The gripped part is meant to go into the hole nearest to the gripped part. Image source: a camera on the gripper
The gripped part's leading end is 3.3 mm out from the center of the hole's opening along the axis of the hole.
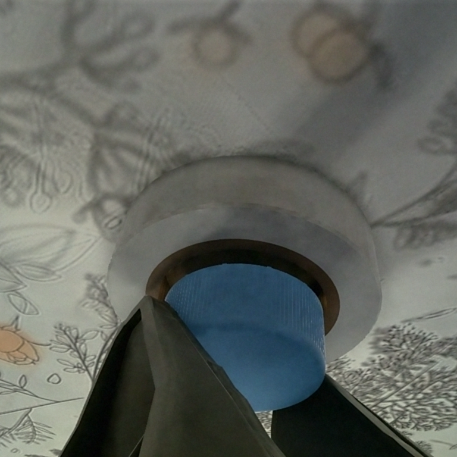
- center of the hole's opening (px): x=241, y=307
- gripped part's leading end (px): x=242, y=314
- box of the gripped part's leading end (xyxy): [164, 262, 322, 356]
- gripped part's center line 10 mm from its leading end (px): x=240, y=357
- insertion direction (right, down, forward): [0.09, -0.69, 0.72]
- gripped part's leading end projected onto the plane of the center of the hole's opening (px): x=243, y=301
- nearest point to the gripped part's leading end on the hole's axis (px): x=240, y=319
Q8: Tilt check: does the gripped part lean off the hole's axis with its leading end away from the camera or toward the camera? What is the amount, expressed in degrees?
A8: toward, 1°
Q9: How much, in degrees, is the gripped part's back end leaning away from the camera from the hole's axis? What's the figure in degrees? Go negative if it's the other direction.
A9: 1
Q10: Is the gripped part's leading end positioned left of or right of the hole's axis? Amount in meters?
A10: right, 0.0004 m
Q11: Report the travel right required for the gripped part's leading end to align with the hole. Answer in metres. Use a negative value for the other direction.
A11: -0.0004
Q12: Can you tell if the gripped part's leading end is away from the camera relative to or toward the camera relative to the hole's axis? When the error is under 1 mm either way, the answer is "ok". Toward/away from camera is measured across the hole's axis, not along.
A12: toward
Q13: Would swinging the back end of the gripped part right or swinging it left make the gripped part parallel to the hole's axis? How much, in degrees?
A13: left, 1°
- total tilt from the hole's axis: 2°
